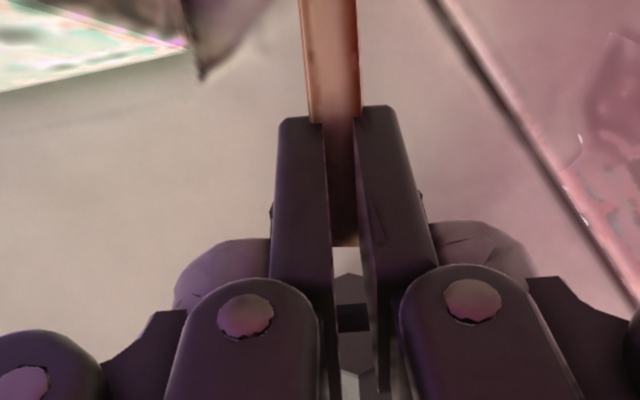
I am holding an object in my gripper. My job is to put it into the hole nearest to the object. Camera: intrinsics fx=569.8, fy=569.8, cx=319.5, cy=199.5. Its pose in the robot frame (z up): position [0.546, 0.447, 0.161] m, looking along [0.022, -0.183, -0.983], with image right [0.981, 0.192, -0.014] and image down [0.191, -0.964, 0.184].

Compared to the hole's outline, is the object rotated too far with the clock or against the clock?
with

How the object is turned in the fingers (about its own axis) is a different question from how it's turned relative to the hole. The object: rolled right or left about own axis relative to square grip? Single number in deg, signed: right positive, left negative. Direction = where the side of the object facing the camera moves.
-7.3

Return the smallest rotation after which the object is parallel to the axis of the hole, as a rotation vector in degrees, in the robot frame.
[-1, 0, 0]

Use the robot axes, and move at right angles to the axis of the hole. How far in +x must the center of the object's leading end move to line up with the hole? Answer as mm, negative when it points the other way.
-0.3

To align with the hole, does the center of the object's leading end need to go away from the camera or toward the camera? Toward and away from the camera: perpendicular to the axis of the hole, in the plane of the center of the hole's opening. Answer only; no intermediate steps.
away

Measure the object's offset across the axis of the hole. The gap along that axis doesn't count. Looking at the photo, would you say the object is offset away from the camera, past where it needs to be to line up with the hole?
No

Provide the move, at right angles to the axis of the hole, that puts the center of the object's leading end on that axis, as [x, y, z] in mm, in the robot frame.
[-0.3, 1.7, -5.6]

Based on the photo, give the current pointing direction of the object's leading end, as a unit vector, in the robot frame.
[0.26, -0.92, -0.30]
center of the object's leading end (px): (346, 236)
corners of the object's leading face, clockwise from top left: (325, 224), (370, 224), (368, 248), (320, 248)
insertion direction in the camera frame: [0.08, 0.89, 0.45]
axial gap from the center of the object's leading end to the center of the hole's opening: 22.2 mm
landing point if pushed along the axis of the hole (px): (353, 337)
